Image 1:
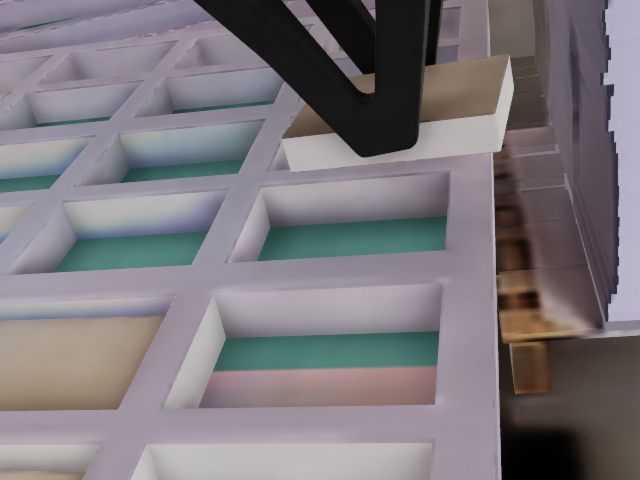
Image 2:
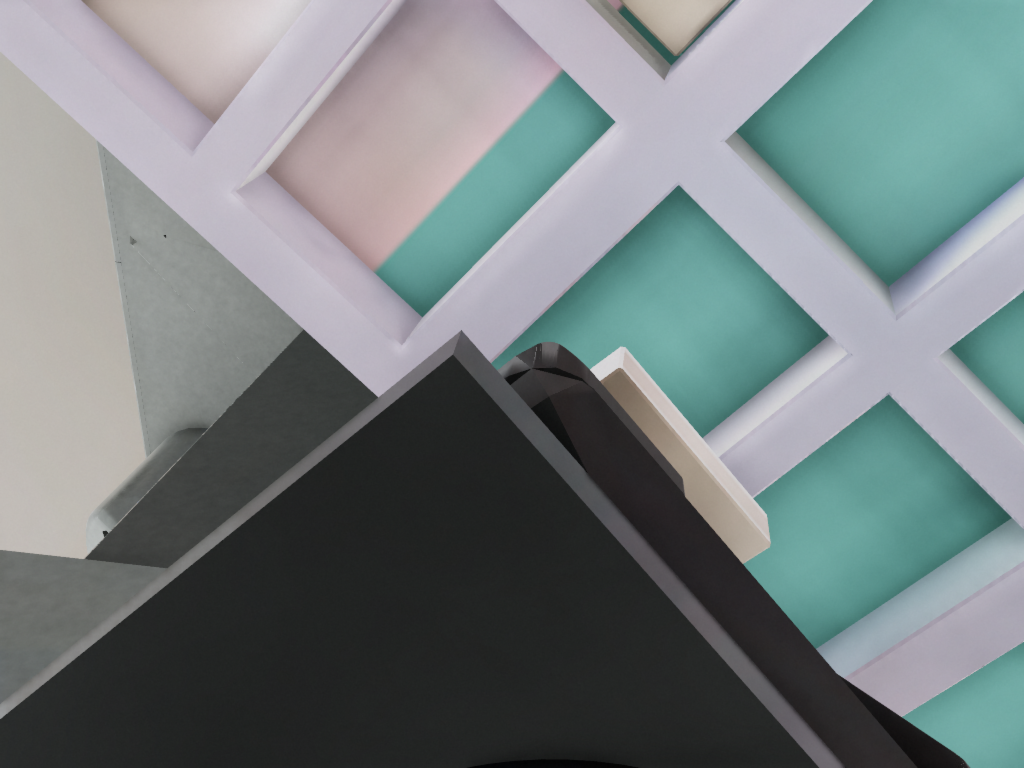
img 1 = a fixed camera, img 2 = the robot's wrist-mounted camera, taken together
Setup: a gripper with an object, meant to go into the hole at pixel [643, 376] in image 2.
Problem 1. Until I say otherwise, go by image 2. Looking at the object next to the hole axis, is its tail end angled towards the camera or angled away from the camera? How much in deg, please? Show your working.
If it were straight, the object would be seen about 32° from end-on
It's seen about 29° from end-on
Its tail end leans 32 - 29 = 3° towards the camera, so its leading end points away from the camera
Answer: 3 degrees towards

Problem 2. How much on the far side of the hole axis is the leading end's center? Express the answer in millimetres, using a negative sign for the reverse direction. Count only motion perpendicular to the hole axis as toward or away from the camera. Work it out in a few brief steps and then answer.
Image 2: leading end at (570, 518), hole at (643, 376)
Image 1: leading end at (405, 130), hole at (343, 215)
Let g be the gap along the axis, d the offset away from image 2's camera, and s the offset to the right in image 2
s ≈ -5.6 mm
In image 2 it looks 25.8 mm out along the axis: 0.42 g + 0.91 d + 0.03 s = 25.8
In image 1 it looks 18.7 mm out along the axis: 0.87 g + 0.15 d + 0.47 s = 18.7
Solving: g = 21.3 mm, d = 18.7 mm
Answer: 18.7

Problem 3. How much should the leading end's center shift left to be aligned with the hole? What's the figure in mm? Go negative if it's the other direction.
-5.6

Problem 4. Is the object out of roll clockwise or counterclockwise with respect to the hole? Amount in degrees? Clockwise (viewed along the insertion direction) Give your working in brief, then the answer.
Across its leading end, its midline runs from (497, 436) to (640, 597)
Matched to the hole, that would run from (488, 444) to (650, 590)
So it's rolled about 6° clockwise
Answer: 6 degrees clockwise

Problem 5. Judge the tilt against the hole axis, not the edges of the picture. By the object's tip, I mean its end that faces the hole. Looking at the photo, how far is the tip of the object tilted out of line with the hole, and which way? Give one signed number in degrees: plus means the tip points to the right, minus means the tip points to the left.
-3°

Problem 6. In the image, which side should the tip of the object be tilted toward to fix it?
Right
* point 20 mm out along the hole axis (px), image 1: (331, 149)
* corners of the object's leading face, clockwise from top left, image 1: (329, 112), (514, 89), (501, 152), (290, 173)
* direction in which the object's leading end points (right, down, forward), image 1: [0.24, 0.84, 0.48]
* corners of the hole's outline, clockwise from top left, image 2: (454, 396), (678, 183), (850, 354), (613, 542)
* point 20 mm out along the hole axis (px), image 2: (631, 427)
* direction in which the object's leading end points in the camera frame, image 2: [0.13, -0.37, 0.92]
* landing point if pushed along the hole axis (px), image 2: (588, 458)
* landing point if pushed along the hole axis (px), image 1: (414, 201)
